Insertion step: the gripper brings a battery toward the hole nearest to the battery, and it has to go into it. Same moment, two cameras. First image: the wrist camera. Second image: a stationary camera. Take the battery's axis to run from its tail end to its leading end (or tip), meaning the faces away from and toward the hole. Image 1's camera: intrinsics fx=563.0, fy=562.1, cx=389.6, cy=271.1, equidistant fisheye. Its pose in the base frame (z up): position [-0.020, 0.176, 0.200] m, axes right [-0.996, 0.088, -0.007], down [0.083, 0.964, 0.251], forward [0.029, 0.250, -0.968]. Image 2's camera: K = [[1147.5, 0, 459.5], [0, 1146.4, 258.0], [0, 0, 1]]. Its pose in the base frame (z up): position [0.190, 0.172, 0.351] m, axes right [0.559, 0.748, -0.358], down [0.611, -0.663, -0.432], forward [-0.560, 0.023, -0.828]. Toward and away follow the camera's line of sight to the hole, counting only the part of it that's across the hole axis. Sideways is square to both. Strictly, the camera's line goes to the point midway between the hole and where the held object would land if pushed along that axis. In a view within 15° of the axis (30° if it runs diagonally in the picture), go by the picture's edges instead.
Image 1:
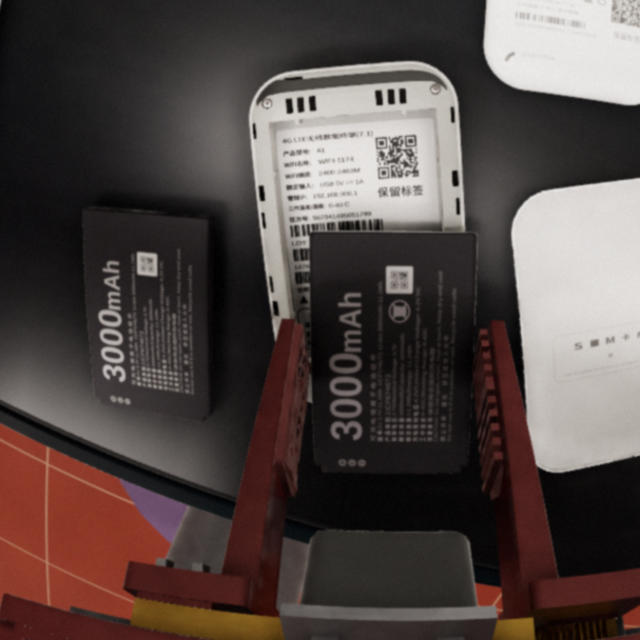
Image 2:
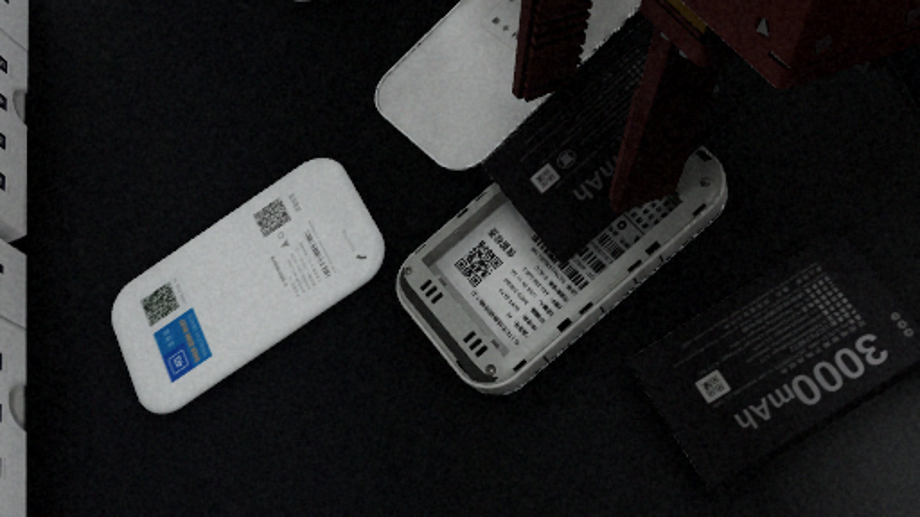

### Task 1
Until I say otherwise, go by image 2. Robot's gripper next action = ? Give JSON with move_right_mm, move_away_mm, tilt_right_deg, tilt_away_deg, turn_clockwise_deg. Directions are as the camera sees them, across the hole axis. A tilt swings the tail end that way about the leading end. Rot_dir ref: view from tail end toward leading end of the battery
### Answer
{"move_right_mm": -31.3, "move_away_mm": -14.6, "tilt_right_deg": 7, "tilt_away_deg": 1, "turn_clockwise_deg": -5}

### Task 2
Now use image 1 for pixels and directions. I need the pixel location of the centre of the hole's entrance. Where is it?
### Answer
(362, 243)

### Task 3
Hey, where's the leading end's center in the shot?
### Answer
(392, 354)

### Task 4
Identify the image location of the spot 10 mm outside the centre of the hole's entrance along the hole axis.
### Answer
(360, 250)

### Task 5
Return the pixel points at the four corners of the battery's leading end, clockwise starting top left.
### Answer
(311, 230), (474, 231), (465, 464), (316, 463)

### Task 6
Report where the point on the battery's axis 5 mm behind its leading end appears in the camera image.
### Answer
(392, 359)

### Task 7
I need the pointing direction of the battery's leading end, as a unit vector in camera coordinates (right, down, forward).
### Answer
[0.00, -0.12, 0.99]

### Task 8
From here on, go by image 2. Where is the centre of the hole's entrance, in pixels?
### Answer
(550, 229)

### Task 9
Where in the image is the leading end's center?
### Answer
(612, 141)

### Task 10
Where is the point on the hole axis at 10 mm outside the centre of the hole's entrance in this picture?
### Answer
(541, 215)

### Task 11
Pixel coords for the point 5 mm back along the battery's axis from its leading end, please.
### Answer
(606, 134)

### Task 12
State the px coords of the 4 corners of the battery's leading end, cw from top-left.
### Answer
(488, 171), (657, 21), (748, 107), (564, 266)

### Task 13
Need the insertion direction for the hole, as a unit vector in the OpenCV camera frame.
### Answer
[0.36, 0.43, 0.83]

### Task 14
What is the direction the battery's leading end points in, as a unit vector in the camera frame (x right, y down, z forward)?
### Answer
[0.46, 0.36, 0.81]

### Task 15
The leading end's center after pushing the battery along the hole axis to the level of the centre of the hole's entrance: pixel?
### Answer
(616, 149)

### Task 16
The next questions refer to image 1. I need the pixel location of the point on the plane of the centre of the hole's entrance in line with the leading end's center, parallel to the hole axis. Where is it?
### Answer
(392, 347)

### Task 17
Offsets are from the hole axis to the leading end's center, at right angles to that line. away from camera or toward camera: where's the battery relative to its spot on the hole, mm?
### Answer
away from camera, 32 mm

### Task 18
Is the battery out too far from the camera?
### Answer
Yes
